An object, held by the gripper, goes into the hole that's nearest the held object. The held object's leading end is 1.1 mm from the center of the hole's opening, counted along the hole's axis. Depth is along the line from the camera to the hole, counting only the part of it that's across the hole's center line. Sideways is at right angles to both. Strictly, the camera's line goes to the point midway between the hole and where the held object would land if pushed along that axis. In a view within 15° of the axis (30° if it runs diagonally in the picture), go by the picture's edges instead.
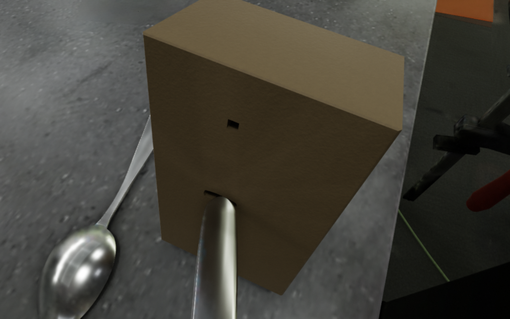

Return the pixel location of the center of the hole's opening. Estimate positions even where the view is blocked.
(220, 199)
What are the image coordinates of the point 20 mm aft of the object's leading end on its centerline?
(218, 246)
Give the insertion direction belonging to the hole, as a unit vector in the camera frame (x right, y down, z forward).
[0.35, -0.64, 0.68]
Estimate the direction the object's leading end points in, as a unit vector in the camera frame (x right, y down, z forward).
[-0.05, -0.60, 0.80]
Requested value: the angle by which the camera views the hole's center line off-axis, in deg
56.6
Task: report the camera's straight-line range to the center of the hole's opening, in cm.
10.8 cm
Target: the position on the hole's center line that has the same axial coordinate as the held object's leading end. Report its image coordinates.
(218, 201)
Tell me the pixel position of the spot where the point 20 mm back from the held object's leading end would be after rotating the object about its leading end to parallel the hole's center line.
(192, 246)
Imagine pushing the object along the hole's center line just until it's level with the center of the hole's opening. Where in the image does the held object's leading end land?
(222, 196)
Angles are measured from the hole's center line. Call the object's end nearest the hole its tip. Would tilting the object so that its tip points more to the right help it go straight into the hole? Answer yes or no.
yes
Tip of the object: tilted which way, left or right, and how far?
19.0° to the left
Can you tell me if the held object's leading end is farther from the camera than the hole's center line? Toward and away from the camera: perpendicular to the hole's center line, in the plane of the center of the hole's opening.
No
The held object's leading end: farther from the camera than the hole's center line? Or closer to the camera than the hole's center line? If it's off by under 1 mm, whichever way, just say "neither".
Closer
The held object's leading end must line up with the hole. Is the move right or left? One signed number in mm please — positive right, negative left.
0
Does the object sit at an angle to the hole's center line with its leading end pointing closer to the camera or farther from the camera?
Farther
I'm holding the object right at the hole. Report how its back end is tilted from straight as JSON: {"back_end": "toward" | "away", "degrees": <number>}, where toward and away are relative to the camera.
{"back_end": "toward", "degrees": 15.4}
